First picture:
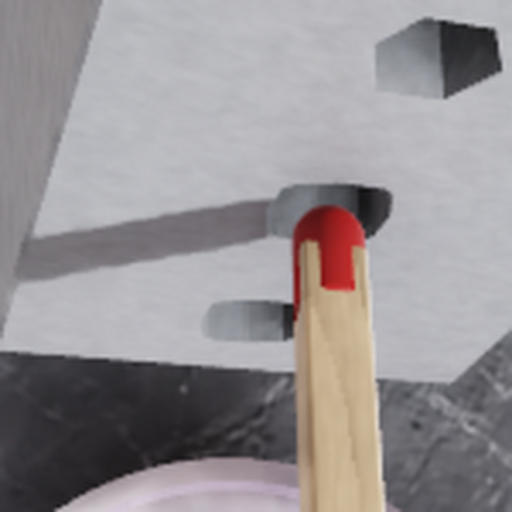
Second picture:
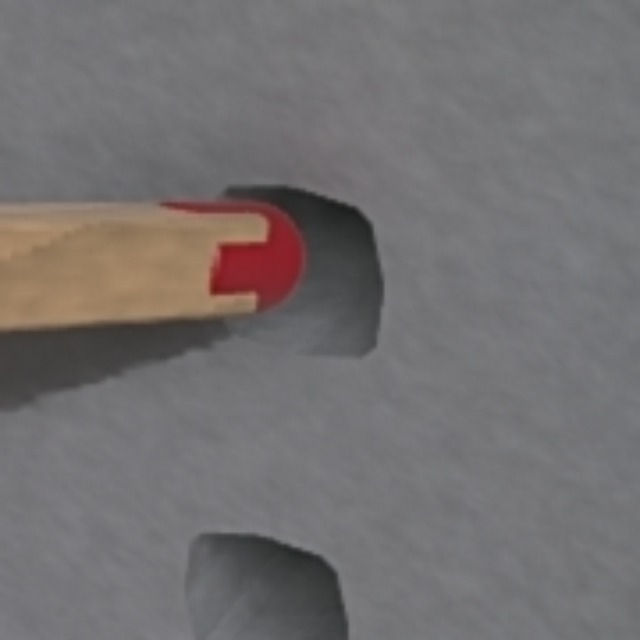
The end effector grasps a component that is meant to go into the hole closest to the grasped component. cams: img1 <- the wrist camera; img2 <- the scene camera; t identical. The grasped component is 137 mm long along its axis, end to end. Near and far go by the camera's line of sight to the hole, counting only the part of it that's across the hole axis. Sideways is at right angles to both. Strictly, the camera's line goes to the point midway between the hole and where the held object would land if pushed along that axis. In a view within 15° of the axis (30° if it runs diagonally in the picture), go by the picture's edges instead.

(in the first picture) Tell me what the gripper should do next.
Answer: Swing the component's rear end 26° to the far side, pivoting on its leading end. Move the component 1.9 mm to the far side. Then slide it straight in.
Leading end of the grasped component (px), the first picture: [327, 219]
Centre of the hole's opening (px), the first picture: [329, 213]
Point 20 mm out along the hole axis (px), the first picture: [340, 408]
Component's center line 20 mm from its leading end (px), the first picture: [334, 364]
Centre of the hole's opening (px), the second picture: [295, 272]
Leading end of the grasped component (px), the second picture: [275, 256]
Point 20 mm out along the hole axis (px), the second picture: [161, 420]
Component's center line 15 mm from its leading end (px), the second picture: [157, 261]
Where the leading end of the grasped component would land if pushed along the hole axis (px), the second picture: [285, 245]
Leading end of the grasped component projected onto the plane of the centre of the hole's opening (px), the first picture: [326, 204]
